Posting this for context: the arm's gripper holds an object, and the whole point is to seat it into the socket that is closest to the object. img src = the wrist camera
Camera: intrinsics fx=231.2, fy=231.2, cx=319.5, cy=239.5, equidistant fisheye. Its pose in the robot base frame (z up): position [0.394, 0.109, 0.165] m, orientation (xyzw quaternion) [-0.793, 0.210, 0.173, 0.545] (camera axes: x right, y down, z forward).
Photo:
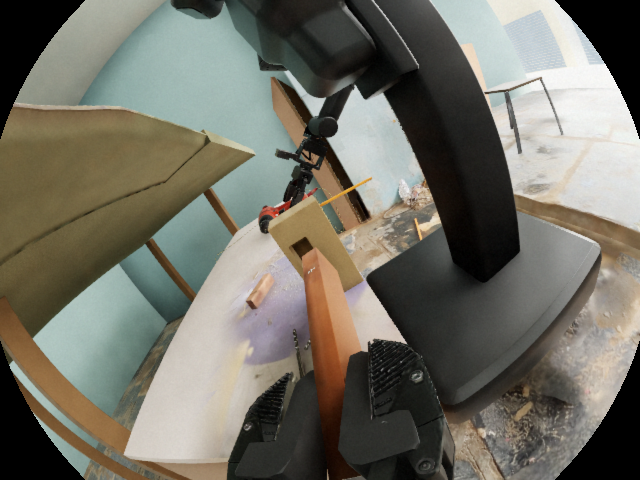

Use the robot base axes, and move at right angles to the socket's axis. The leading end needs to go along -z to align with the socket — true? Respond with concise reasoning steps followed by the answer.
Move right ≈ -11.0 mm, along [0.96, 0.00, -0.28]
Move to the far side ≈ -3.0 mm, along [-0.28, 0.00, -0.96]
z: -11.0 × -0.28 + -3.0 × -0.96 = 6.0 mm
=> No
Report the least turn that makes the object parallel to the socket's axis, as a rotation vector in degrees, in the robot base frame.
[-6, 0, 6]
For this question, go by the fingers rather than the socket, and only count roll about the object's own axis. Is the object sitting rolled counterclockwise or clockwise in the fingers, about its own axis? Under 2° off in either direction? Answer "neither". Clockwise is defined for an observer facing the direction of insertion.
Counterclockwise
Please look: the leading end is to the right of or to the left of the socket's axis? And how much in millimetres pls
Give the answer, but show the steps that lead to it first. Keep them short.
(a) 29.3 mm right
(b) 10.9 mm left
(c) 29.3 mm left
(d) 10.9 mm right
Leading end at (320, 264), socket at (307, 257)
Gap along the axis ≈ 21.1 mm
Pushed straight in, it lands at (317, 256)
Its miss has a component of 9.7 px right
Scale that way ≈ 0.89 px/mm
Offset = 9.7 / 0.89 = 10.9 mm
=> d
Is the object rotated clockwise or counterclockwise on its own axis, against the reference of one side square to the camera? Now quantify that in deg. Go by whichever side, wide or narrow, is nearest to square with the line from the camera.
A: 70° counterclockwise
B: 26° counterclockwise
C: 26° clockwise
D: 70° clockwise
B
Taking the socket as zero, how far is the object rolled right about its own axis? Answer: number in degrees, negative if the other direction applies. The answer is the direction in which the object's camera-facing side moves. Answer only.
-7
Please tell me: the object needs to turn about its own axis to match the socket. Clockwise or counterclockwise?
Clockwise
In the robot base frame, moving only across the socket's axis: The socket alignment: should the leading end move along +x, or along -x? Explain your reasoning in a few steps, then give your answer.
Move right ≈ -11.0 mm, along [0.96, 0.00, -0.28]
Move to the far side ≈ -3.0 mm, along [-0.28, 0.00, -0.96]
x: -11.0 × 0.96 + -3.0 × -0.28 = -9.7 mm
=> -x
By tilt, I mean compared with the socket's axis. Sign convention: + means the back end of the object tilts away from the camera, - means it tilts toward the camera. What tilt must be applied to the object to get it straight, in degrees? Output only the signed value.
-7
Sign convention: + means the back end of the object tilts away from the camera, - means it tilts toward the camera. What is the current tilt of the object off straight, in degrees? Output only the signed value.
+7
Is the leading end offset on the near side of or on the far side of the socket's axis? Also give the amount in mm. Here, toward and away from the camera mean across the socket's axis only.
Far side, 3.0 mm
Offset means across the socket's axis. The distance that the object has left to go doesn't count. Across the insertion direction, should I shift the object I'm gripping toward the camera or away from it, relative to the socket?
I should shift it toward the camera.
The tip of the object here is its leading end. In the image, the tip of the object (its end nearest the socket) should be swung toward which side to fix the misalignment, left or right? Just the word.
left
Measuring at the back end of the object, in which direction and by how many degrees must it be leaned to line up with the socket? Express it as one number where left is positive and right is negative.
-4°
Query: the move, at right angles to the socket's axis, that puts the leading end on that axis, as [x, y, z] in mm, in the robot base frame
[-9.7, 0.0, 5.9]
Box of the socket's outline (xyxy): [288, 236, 325, 276]
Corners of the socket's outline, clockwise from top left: (288, 247), (305, 236), (325, 266), (309, 276)
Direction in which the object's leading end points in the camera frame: [-0.11, -0.45, 0.89]
